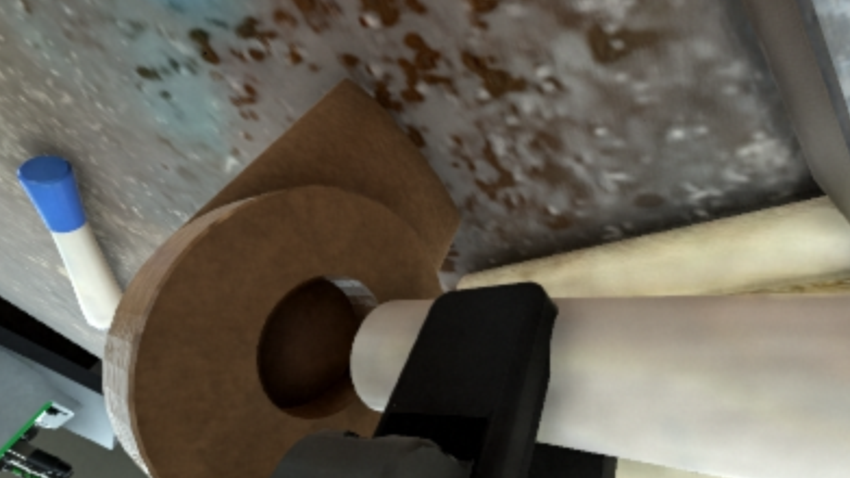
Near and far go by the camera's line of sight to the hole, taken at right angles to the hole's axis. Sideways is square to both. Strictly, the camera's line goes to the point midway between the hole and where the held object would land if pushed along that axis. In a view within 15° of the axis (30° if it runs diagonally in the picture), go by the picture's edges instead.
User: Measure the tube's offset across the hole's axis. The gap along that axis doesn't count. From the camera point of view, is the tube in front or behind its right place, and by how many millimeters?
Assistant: Behind, 13.0 mm
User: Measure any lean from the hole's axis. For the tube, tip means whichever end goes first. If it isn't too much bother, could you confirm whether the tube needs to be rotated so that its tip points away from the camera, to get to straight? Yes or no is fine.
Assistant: Yes
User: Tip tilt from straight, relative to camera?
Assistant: 4° toward the camera.
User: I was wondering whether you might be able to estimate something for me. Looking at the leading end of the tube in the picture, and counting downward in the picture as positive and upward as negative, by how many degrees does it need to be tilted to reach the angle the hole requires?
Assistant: -3°
